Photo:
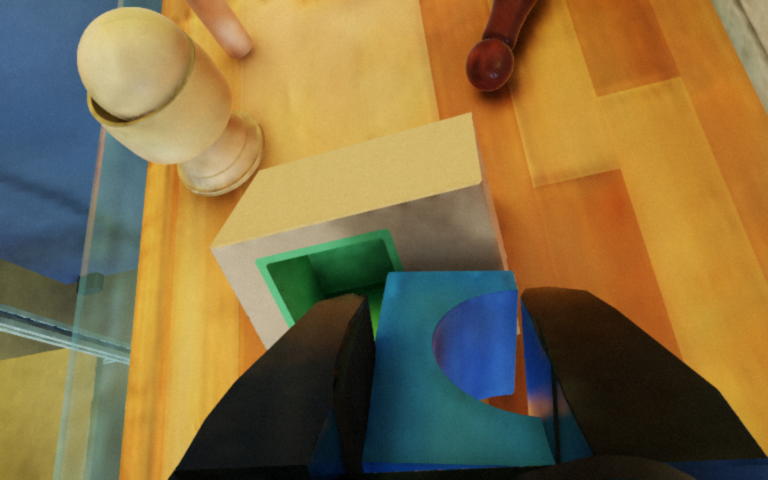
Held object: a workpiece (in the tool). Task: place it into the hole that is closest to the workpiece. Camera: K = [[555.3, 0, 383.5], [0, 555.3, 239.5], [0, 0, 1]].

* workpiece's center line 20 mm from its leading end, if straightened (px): (452, 382)
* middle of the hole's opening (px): (343, 298)
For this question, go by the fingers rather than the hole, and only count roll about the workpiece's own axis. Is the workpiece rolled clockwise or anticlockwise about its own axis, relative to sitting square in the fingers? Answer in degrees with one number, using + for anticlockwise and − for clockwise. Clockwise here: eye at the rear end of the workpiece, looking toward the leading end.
-4.8
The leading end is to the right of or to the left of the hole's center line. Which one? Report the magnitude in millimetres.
27 mm right
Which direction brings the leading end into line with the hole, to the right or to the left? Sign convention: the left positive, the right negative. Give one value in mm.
27
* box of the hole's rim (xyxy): [264, 237, 417, 351]
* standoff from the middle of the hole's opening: 4 mm
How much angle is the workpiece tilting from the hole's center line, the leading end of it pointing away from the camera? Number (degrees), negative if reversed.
8.2
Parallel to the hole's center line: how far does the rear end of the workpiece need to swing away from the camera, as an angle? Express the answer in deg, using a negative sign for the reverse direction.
8.2
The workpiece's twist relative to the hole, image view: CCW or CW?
CW
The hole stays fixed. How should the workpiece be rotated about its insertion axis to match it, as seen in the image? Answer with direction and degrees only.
counterclockwise 13.6 degrees
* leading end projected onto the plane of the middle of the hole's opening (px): (450, 311)
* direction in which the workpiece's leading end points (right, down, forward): [0.09, -0.40, 0.91]
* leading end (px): (450, 322)
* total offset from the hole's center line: 27 mm
